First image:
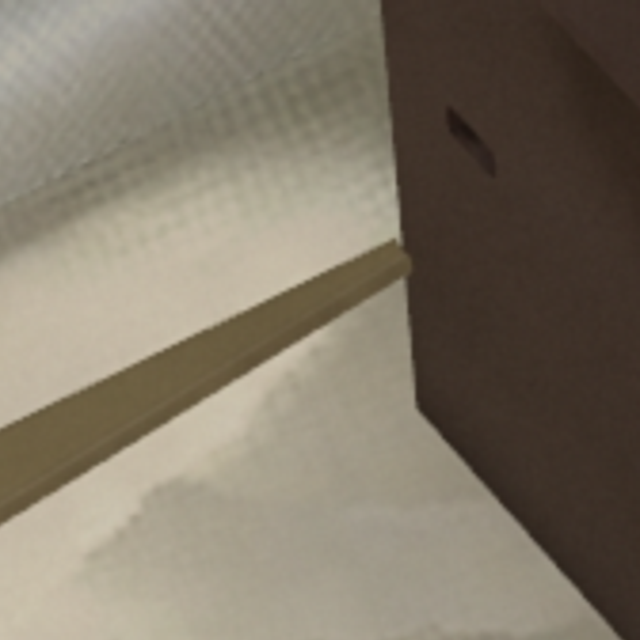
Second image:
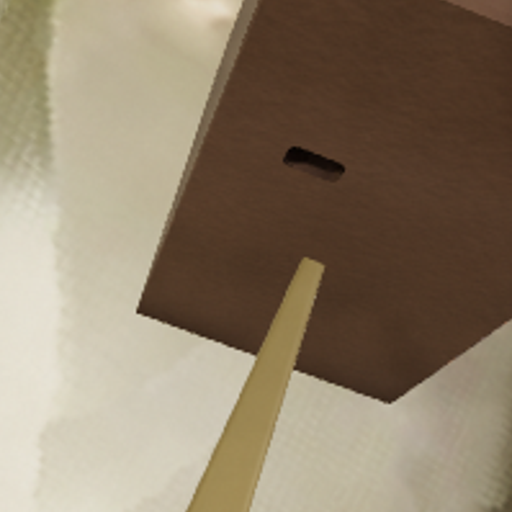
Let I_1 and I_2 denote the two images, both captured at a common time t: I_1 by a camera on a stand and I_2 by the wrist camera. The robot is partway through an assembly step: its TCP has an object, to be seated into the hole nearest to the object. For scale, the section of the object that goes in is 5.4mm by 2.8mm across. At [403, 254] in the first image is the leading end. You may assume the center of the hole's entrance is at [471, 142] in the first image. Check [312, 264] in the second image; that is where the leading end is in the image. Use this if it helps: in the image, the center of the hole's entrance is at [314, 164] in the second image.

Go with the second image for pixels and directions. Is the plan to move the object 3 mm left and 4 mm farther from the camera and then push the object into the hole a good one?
No. That move goes the wrong way. Swing the object's rear end 4.2° right, pivoting on its leading end. Move the object 3 mm left and 4 mm closer to the camera. Then push it straight in.
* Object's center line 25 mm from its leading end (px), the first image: [123, 408]
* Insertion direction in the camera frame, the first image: [0.81, -0.55, 0.21]
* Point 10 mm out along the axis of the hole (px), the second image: [289, 247]
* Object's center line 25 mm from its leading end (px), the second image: [231, 477]
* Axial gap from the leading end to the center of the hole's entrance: 9 mm
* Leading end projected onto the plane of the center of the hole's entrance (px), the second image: [334, 190]
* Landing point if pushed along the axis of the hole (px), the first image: [498, 194]
